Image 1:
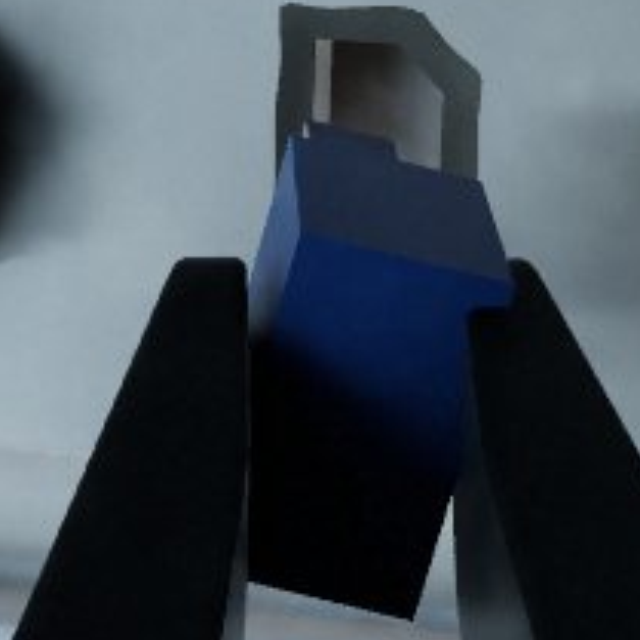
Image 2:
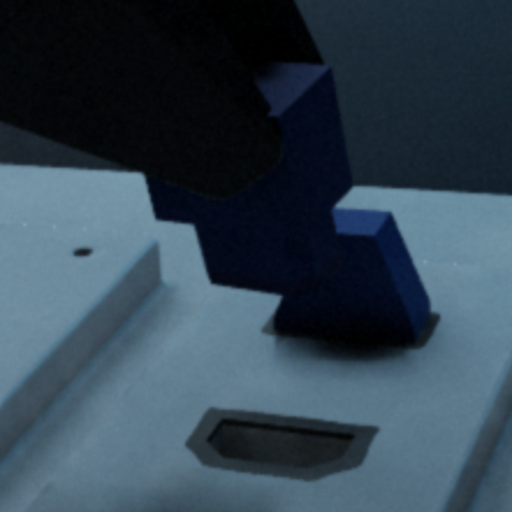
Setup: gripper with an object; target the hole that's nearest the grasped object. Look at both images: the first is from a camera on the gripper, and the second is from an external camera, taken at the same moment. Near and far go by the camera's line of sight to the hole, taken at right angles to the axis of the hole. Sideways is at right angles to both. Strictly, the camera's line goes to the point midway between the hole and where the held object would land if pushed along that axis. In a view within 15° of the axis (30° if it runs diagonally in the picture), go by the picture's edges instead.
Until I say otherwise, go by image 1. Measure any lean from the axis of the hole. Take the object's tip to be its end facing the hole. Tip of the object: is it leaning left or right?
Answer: Left.
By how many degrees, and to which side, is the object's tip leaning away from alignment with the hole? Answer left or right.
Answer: 11 degrees, left
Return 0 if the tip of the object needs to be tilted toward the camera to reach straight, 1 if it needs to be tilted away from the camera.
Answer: 1
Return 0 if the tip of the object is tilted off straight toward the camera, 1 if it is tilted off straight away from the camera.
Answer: 0
